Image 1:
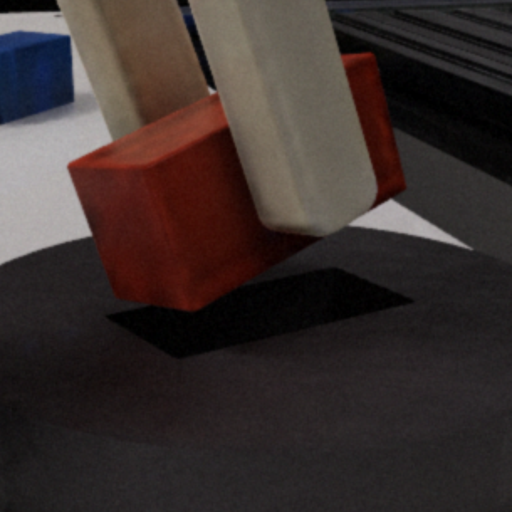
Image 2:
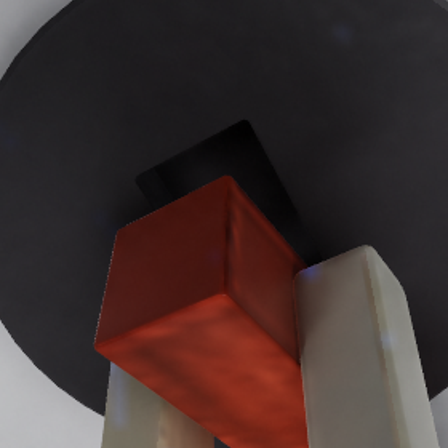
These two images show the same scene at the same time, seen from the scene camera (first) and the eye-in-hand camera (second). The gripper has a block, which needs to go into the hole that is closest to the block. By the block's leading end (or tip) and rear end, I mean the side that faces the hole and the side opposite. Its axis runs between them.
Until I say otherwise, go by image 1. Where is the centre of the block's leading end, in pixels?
[263, 243]
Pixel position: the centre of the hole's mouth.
[263, 308]
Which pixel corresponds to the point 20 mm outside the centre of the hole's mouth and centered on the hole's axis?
[264, 216]
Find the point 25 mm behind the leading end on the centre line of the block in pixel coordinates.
[228, 127]
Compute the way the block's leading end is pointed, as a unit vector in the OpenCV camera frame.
[0.28, 0.84, 0.47]
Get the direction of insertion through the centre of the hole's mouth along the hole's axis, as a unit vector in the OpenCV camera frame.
[-0.01, 0.88, 0.47]
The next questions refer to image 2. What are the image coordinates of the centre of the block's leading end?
[251, 286]
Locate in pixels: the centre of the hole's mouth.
[251, 254]
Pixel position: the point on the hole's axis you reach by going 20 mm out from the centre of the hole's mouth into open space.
[252, 301]
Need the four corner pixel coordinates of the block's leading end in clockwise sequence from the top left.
[113, 229], [228, 171], [367, 334], [266, 368]
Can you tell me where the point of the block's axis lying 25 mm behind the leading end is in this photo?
[251, 384]
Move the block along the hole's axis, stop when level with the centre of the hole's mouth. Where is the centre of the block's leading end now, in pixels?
[249, 254]
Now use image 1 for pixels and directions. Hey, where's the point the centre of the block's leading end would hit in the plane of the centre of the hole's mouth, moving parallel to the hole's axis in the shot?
[263, 308]
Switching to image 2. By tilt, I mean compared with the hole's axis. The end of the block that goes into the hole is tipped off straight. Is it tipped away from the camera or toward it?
toward
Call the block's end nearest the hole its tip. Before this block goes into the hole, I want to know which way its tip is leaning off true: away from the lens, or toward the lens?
Toward the lens
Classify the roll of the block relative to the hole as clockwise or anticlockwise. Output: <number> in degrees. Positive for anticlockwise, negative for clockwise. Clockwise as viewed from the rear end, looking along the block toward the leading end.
5
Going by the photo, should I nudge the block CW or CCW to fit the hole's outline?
Nudge it 5° CW.
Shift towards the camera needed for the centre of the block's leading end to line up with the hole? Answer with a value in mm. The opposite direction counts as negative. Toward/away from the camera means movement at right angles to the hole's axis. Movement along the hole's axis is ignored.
0.0
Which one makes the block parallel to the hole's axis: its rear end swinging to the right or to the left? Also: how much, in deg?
Right, 2°
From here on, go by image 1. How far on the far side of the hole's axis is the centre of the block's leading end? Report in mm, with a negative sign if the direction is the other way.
0.3
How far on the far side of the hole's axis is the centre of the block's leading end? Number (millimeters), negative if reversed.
0.3
